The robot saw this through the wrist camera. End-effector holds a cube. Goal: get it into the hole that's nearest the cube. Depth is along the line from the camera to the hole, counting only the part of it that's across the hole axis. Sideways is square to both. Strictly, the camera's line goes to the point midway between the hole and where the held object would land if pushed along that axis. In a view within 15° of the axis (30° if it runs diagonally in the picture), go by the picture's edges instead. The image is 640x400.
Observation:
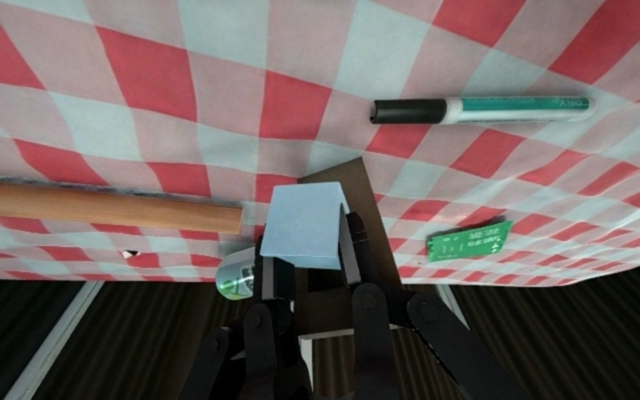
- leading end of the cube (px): (320, 237)
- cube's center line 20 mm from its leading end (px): (310, 227)
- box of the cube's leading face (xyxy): [289, 210, 349, 270]
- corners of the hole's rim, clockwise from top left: (307, 232), (361, 217), (376, 280), (308, 293)
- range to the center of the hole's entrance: 12.7 cm
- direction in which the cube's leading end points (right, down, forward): [0.26, 0.44, 0.86]
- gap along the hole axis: 8 mm
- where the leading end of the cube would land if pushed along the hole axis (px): (325, 244)

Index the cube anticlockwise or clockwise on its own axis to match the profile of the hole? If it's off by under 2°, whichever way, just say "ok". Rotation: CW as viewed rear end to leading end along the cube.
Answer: anticlockwise

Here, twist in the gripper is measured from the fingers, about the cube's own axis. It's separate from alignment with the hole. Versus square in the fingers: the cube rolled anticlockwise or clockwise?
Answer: clockwise

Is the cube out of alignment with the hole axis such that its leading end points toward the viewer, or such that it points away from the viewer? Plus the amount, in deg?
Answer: 14.0° away

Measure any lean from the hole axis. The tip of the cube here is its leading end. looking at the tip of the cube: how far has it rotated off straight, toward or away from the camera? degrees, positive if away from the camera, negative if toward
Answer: +14.0°

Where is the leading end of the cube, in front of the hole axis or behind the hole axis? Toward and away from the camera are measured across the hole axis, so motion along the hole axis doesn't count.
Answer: behind
